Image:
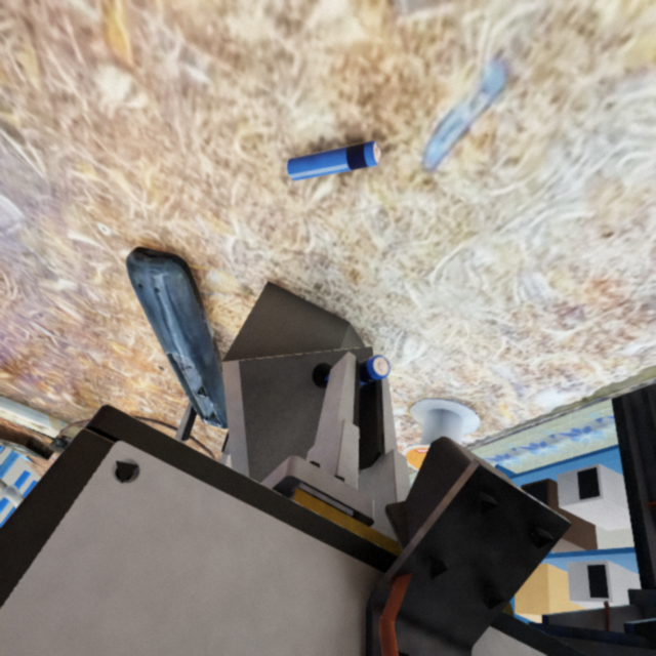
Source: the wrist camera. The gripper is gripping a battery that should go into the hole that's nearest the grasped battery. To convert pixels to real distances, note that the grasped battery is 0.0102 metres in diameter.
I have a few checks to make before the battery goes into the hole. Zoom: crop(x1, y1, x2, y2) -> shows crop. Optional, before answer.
crop(270, 330, 380, 440)
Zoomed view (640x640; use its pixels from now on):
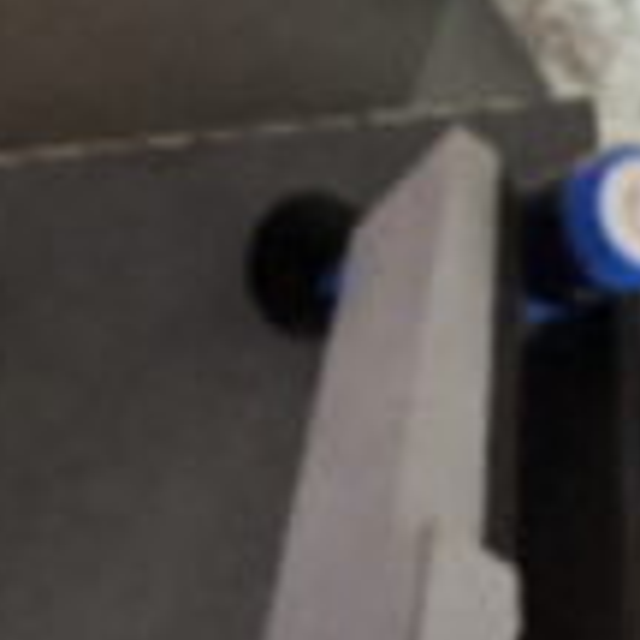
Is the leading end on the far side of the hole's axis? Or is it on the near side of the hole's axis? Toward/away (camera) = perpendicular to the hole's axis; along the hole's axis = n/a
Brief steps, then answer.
Leading end at (365, 313), hole at (314, 266)
Gap along the axis ≈ 4.1 mm
Pushed straight in, it lands at (344, 311)
Its miss has a component of 32.1 px to the far side
Scale that way ≈ 10.16 px/mm
Offset = 32.1 / 10.16 = 3.2 mm
Answer: far side
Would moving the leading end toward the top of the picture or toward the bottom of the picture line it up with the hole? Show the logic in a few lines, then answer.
Leading end at (365, 313), hole at (314, 266)
Gap along the axis ≈ 4.1 mm
Pushed straight in, it lands at (344, 311)
Its miss has a component of 43.2 px toward the bottom of the picture
Scale that way ≈ 11.5 px/mm
Offset = 43.2 / 11.5 = 3.8 mm
Answer: up
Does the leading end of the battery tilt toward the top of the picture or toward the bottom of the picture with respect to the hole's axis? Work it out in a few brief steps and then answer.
Leading end at (365, 313)
30 mm back along its center line: (556, 243)
If it were straight, that would be at (544, 325)
The difference has a component of 82.0 px toward the top of the picture
At about 13.37 px/mm, that's 82.0 / 13.37 = 6.1 mm
Its rear end leans asin(6.1 / 30) = 12° that way, so its leading end points toward the bottom of the picture
Answer: down
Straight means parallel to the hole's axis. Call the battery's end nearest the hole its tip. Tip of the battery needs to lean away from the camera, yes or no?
Yes
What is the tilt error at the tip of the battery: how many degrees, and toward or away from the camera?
2° toward the camera
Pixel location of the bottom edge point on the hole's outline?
(311, 342)
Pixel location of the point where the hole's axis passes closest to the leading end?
(335, 267)
